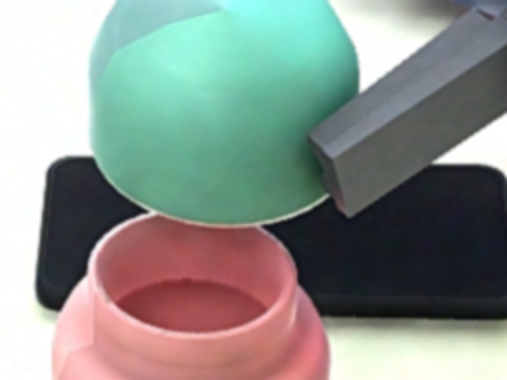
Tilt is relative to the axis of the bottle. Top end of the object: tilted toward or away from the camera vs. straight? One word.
toward

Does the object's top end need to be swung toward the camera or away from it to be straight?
The top end needs to be swung away from the camera.

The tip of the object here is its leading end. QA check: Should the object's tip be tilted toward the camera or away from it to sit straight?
The tip should be tilted 4° toward the camera.

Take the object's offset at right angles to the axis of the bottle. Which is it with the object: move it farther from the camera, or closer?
Move it closer to the camera, 25.9 mm.

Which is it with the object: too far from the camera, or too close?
Too far from the camera, 25.9 mm.

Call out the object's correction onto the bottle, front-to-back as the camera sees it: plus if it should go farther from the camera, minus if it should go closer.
-25.9 mm

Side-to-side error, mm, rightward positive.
7.3 mm

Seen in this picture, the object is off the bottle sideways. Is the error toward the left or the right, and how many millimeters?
Toward the right, 7.3 mm

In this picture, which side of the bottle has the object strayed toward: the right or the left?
It has strayed toward the right.
